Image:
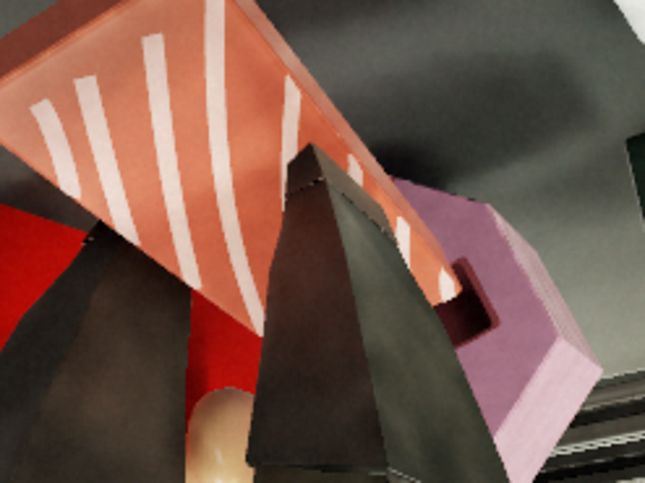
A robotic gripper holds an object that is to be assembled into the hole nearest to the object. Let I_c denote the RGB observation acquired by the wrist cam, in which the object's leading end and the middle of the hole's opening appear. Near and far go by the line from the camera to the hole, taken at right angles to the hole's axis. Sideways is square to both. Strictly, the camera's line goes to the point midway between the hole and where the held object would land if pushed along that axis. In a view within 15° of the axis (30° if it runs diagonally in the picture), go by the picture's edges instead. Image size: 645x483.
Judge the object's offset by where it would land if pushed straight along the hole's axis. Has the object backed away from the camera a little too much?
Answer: No
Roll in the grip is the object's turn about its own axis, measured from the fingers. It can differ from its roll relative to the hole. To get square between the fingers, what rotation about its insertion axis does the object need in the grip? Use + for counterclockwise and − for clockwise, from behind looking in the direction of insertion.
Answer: -25.6°
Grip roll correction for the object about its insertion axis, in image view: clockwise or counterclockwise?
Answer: clockwise
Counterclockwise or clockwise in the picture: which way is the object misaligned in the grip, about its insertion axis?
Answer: counterclockwise
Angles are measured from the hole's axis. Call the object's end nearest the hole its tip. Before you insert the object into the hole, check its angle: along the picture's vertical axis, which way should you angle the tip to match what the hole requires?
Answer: Up
